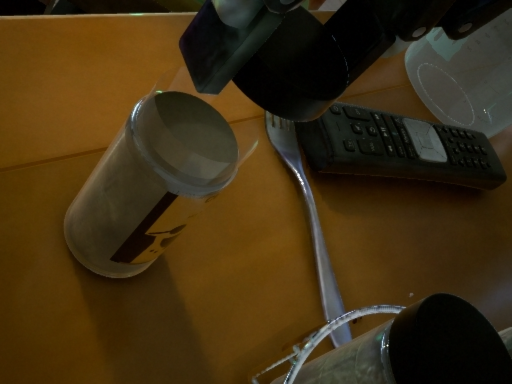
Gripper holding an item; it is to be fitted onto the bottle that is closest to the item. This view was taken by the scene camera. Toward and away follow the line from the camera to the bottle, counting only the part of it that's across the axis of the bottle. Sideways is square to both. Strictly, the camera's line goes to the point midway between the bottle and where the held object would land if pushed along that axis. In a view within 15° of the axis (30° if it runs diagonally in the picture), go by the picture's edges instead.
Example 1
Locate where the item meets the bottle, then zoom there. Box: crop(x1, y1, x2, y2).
crop(70, 0, 370, 300)
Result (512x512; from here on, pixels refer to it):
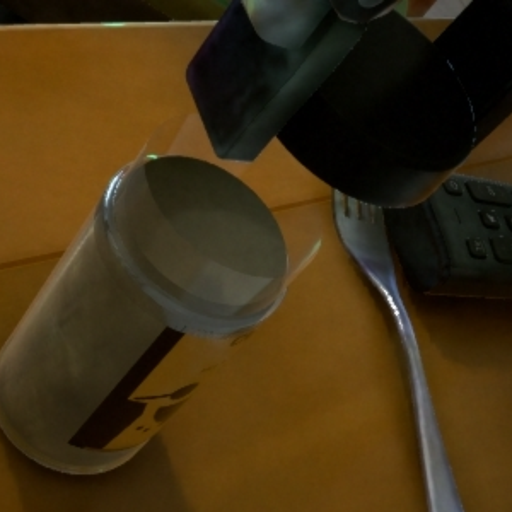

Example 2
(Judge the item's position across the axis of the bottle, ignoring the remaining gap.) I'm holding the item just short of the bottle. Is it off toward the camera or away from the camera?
It's off away from the camera.

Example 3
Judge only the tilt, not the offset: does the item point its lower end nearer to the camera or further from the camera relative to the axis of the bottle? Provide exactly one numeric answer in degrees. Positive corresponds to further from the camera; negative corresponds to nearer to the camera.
0

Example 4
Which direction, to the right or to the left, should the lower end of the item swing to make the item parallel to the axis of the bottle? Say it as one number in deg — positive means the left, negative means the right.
-1
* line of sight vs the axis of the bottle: 48°
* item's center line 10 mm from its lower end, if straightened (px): (376, 78)
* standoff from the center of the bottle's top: 32.0 mm
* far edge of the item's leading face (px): (383, 67)
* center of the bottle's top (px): (209, 228)
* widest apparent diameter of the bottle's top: 184 px
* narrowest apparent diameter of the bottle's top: 123 px
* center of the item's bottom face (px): (347, 113)
